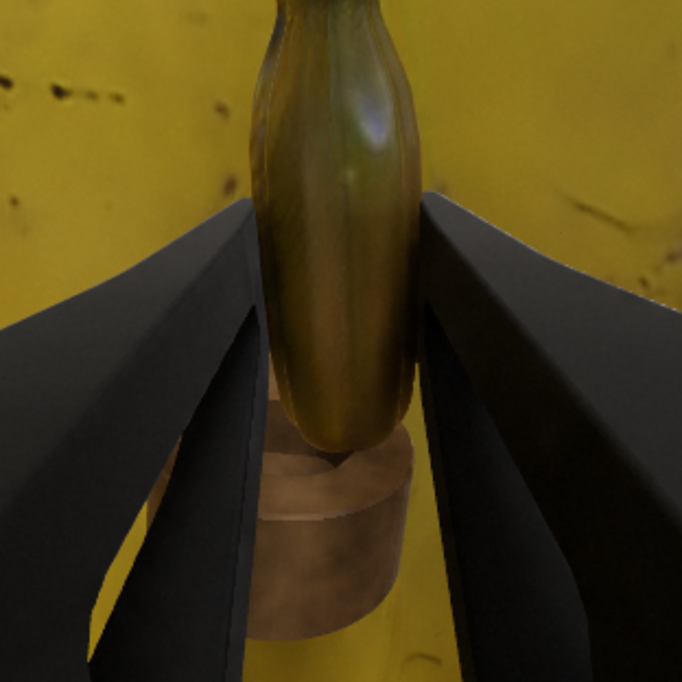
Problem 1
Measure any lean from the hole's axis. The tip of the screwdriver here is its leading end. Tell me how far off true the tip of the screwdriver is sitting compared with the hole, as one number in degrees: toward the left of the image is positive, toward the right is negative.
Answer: -9°
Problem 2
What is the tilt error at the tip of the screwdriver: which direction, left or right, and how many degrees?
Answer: Right, 9°
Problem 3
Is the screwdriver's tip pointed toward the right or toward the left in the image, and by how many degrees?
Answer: Toward the right, 9°
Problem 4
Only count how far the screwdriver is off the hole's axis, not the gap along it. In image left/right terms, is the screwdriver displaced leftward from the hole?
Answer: No
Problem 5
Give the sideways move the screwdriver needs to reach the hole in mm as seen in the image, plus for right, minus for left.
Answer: -9.5 mm
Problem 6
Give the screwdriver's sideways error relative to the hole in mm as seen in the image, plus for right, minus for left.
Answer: +9.5 mm
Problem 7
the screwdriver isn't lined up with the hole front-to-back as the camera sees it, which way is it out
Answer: forward, toward the camera
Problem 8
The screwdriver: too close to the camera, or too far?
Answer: Too close
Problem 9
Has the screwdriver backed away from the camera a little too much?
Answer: No
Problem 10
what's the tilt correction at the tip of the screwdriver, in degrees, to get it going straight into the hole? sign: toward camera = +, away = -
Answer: +10°
